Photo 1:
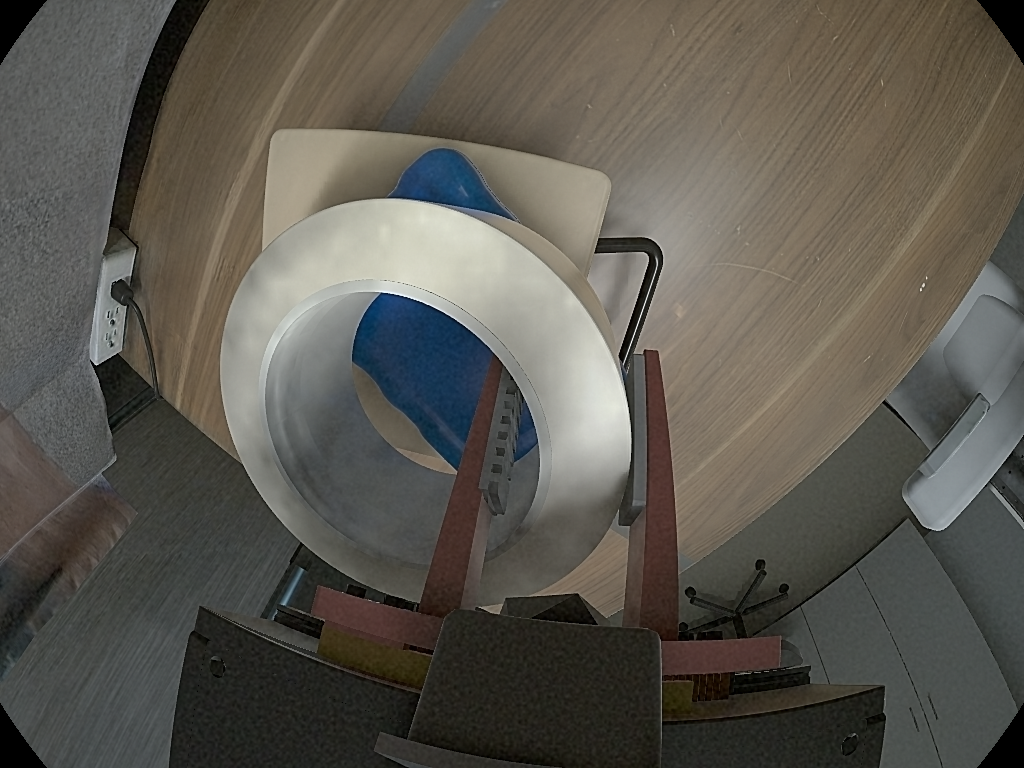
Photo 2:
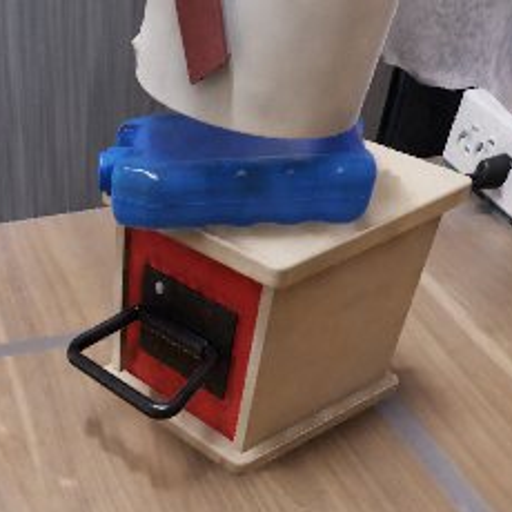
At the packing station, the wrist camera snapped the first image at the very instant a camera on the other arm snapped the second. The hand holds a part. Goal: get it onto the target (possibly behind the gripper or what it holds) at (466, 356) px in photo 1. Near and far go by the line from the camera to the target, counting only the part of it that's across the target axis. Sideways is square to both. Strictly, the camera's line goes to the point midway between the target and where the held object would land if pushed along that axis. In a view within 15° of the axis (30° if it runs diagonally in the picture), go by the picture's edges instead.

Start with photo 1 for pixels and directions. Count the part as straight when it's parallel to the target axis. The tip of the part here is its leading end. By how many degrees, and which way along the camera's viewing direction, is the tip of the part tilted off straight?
3° away from the camera

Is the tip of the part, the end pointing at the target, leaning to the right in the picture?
Yes

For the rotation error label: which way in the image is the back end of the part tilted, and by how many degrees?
Left, 8°

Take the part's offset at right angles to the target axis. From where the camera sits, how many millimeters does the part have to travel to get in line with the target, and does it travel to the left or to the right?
1.8 mm, to the right

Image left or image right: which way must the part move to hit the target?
Image right

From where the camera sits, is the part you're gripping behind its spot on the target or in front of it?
Behind

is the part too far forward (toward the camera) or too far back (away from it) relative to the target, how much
too far back, 5.4 mm

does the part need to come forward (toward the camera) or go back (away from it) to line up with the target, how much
forward, 5.4 mm
